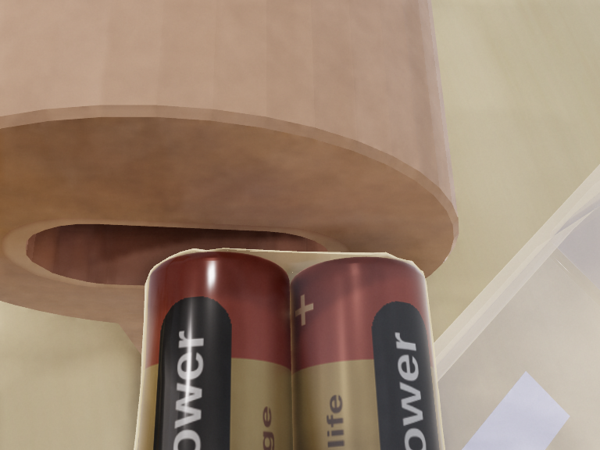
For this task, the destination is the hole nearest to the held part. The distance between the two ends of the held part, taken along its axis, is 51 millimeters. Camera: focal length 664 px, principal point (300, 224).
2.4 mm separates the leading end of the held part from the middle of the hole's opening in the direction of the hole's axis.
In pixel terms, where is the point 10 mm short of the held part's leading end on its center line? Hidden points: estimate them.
(292, 360)
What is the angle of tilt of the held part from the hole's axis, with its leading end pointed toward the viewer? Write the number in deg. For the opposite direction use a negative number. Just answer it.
-1
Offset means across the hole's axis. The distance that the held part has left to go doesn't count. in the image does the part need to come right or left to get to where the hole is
left
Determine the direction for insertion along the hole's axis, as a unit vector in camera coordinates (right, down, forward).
[-0.02, -0.92, 0.39]
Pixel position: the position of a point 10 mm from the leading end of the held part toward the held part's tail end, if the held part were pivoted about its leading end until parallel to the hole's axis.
(292, 361)
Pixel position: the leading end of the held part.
(290, 264)
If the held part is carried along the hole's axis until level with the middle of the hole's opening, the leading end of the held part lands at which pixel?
(290, 243)
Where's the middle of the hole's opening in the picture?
(183, 260)
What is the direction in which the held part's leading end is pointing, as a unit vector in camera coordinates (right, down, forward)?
[-0.03, -0.91, 0.41]
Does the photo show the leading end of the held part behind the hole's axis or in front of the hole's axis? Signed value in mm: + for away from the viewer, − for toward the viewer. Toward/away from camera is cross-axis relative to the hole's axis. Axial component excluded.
-5.8
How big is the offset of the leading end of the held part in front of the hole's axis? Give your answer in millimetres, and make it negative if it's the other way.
5.8
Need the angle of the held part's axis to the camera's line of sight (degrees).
69
